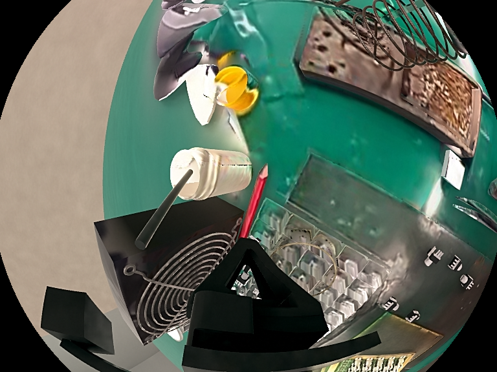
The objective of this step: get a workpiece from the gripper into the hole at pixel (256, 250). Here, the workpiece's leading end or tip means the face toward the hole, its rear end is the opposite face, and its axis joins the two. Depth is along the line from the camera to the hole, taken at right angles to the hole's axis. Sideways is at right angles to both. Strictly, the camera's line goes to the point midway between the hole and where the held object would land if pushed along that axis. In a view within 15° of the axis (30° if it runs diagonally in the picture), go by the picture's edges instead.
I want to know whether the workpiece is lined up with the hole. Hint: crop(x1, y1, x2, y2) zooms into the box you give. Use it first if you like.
crop(210, 190, 310, 290)
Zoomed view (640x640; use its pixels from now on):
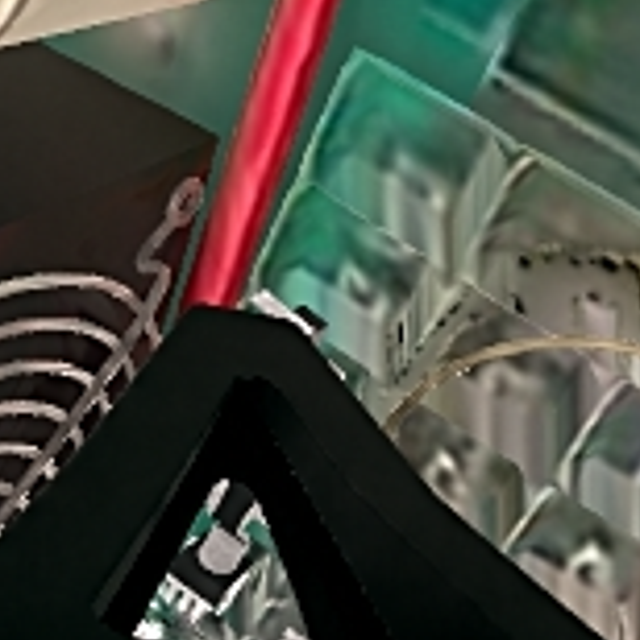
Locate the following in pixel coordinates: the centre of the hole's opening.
x=294, y=385
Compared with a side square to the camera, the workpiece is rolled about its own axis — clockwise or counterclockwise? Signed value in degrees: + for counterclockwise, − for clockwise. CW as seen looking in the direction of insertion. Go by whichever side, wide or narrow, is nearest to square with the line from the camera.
23.2
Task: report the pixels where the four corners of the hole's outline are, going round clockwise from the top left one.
x=251, y=291, x=390, y=384, x=336, y=475, x=207, y=385
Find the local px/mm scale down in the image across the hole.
7.1
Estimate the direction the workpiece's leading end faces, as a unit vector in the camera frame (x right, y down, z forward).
[0.62, -0.13, 0.77]
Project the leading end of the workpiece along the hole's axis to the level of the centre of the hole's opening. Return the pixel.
x=316, y=328
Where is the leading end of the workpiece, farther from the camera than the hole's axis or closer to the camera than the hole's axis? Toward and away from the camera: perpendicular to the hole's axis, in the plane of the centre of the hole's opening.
Closer
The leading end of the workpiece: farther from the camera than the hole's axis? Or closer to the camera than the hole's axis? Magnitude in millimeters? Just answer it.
9.4 mm closer
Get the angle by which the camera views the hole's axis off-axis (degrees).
38.5
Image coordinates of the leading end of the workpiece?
x=303, y=339
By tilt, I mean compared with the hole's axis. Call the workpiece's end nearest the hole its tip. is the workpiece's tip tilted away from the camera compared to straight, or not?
no
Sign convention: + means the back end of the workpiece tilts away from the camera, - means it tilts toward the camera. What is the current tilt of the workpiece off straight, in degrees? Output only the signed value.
+6.9
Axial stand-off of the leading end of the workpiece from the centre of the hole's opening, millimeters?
3.8 mm
